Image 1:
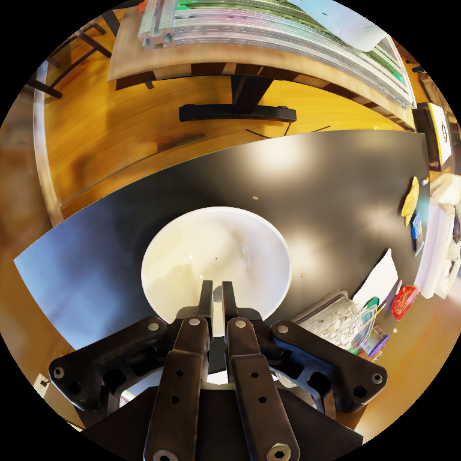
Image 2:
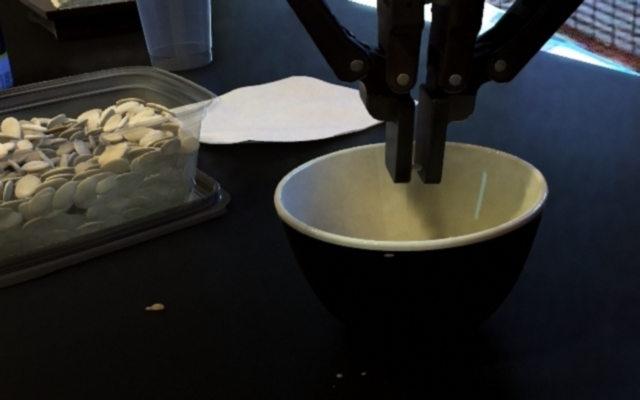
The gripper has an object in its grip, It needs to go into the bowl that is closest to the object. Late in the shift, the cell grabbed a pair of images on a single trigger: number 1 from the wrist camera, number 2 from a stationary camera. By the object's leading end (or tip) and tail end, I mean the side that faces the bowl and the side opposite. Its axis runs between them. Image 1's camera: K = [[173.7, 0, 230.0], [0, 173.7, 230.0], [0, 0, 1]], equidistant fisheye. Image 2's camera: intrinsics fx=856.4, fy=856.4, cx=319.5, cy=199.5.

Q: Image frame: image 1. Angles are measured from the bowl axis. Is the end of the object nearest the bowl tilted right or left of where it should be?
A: right
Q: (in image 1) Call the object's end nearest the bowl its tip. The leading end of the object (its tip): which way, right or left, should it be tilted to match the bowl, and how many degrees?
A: Left, 4°
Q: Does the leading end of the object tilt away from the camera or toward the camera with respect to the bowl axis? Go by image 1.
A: Toward
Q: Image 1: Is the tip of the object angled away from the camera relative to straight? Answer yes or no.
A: no
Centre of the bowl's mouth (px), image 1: (219, 287)
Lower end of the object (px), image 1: (219, 292)
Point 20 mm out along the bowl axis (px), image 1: (223, 305)
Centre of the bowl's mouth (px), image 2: (408, 184)
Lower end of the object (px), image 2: (409, 171)
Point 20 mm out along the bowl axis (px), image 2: (407, 139)
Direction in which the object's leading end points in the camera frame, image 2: [0.08, 0.99, 0.09]
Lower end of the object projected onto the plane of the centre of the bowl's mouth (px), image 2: (409, 183)
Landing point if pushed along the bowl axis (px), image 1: (219, 288)
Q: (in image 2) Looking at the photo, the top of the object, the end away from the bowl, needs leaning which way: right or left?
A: right
